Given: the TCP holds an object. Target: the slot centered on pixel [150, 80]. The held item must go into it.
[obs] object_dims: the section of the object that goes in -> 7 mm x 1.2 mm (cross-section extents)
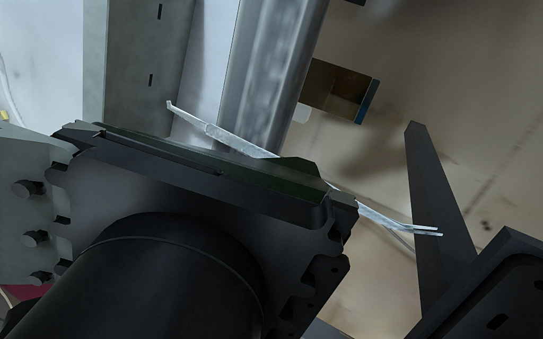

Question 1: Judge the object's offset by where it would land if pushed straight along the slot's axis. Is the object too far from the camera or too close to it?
Too far from the camera, by 22 mm.

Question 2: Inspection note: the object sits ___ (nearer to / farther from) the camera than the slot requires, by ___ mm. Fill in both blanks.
Farther from, 22 mm

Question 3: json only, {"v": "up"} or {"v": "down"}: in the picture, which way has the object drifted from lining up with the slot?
{"v": "down"}

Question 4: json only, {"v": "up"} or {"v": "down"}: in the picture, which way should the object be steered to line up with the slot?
{"v": "up"}

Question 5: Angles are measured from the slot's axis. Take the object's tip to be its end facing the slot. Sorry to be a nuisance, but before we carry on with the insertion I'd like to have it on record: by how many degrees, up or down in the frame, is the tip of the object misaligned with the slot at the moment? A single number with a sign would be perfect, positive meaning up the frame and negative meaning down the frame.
-2°
